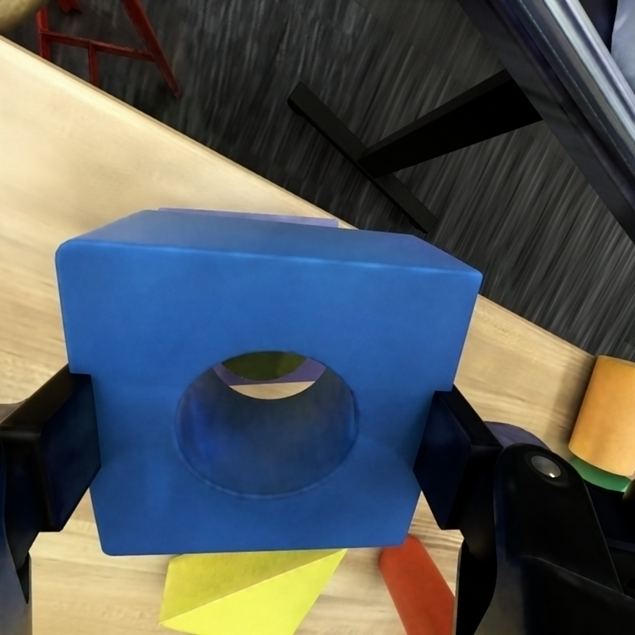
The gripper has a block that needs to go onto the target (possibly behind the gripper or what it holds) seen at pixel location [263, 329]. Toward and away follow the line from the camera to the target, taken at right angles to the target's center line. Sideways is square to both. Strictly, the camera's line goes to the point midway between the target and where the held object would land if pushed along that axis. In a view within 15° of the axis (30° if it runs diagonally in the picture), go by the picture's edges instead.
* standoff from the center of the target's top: 14 mm
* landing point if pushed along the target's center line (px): [266, 335]
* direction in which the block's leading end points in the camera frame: [-0.11, -0.39, 0.91]
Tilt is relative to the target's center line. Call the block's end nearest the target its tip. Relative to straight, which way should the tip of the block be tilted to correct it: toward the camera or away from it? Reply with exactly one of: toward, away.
away
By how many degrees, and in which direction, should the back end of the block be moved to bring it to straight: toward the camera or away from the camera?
6°, toward the camera
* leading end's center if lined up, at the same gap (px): [269, 341]
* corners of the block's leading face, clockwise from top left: [130, 207], [415, 234], [370, 445], [150, 443]
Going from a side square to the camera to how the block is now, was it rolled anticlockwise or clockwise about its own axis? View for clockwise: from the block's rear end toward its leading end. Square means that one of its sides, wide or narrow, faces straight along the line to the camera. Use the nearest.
clockwise
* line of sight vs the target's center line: 16°
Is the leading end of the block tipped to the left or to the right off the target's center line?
right
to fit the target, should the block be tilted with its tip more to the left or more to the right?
left
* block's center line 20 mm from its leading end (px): [271, 383]
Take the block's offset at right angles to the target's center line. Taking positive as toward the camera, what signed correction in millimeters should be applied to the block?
+2 mm
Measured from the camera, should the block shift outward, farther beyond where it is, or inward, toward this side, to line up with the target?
Inward
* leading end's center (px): [272, 347]
